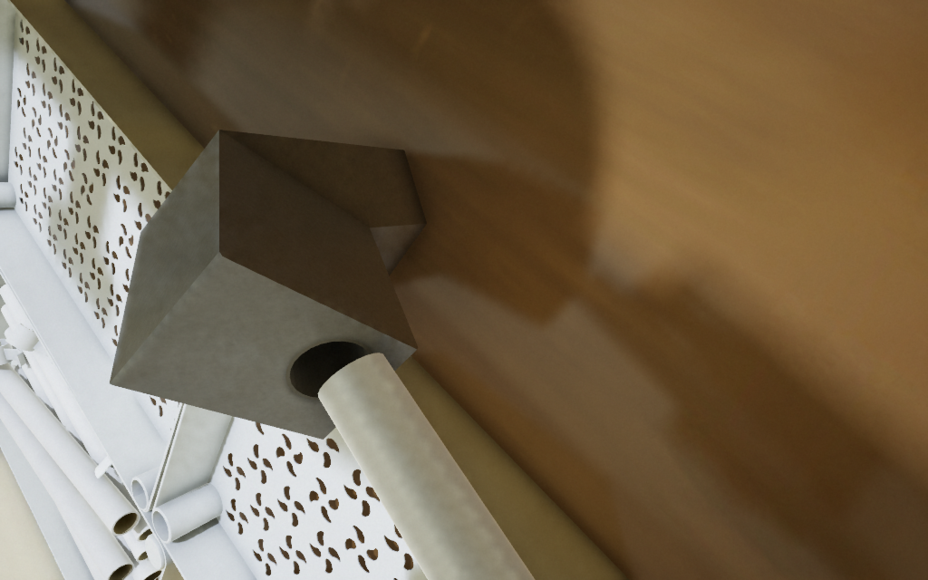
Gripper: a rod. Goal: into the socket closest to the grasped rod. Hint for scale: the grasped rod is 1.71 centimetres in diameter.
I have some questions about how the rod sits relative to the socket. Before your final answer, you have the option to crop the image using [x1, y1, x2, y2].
[180, 170, 590, 580]
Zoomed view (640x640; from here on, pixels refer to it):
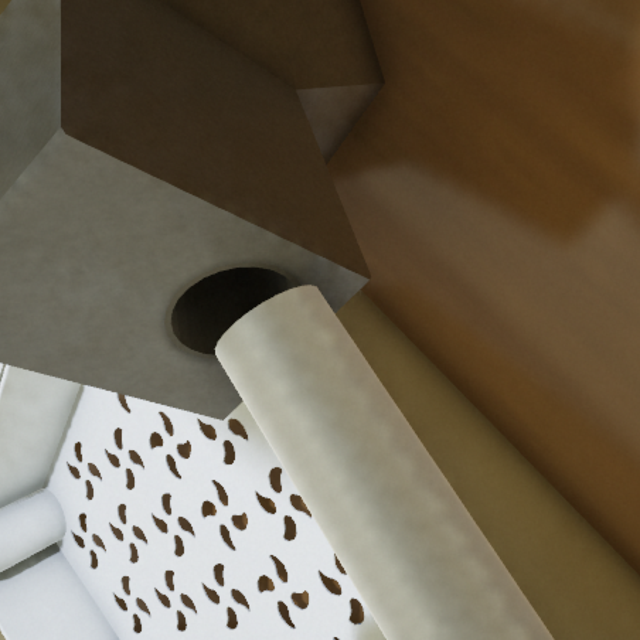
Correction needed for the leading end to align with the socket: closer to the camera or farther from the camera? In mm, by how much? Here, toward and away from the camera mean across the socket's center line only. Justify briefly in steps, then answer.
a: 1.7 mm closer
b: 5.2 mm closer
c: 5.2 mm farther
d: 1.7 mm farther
Leading end at (268, 321), socket at (236, 312)
Gap along the axis ≈ 4.8 mm
Pushed straight in, it lands at (262, 298)
Its miss has a component of 7.7 px closer to the camera
Scale that way ≈ 4.47 px/mm
Offset = 7.7 / 4.47 = 1.7 mm
So: d
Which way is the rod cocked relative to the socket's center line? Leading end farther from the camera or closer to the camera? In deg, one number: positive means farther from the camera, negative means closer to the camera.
-22
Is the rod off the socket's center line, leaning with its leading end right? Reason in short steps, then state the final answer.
Leading end at (268, 321)
30 mm back along its center line: (382, 500)
If it were straight, that would be at (316, 506)
The difference has a component of 71.1 px right
At about 8.06 px/mm, that's 71.1 / 8.06 = 8.8 mm
Its tail end leans asin(8.8 / 30) = 17° that way, so its leading end points left
So: no
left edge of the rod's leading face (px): (215, 353)
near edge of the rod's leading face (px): (271, 297)
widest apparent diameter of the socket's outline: 131 px
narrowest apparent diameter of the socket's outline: 84 px
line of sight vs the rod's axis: 72°
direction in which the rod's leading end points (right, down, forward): [-0.58, -0.75, 0.32]
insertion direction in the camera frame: [-0.35, -0.61, 0.71]
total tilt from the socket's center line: 27°
